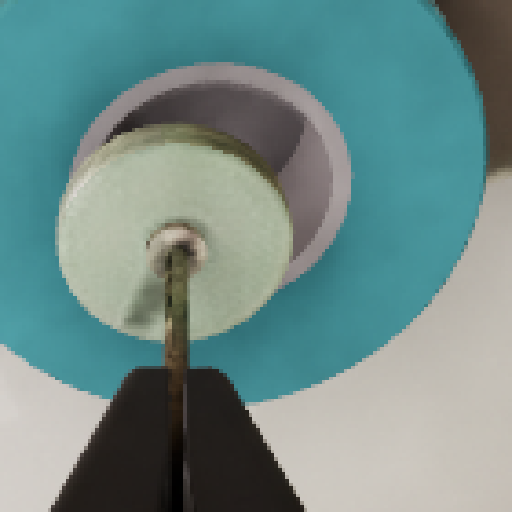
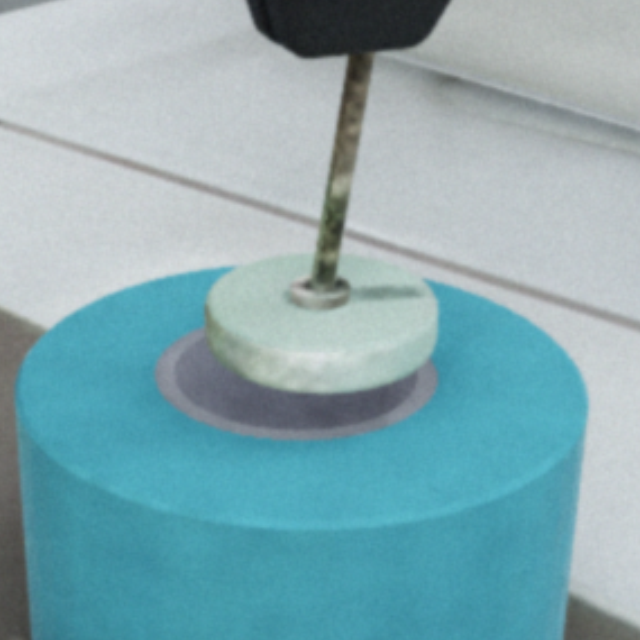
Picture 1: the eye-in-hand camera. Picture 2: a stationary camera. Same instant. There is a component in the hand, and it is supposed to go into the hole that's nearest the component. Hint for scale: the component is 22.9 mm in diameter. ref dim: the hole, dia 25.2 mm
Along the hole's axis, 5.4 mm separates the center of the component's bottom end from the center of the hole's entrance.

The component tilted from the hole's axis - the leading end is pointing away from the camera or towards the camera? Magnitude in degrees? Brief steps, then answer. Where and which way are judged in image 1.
If it were straight, the component would be seen about 32° from end-on
It's seen about 31° from end-on
Its back end leans 32 - 31 = 1° towards the camera, so its leading end points away from the camera
Answer: 1° away
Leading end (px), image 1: [173, 223]
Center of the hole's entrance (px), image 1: [211, 191]
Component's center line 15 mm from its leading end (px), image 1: [181, 307]
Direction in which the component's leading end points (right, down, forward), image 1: [-0.06, -0.42, 0.90]
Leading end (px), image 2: [319, 339]
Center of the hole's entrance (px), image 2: [294, 371]
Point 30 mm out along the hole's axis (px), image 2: [299, 93]
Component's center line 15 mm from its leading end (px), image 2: [322, 202]
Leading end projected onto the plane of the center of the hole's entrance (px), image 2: [318, 387]
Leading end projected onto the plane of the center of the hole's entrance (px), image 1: [169, 194]
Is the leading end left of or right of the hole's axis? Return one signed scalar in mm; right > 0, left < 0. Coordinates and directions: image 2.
2.5
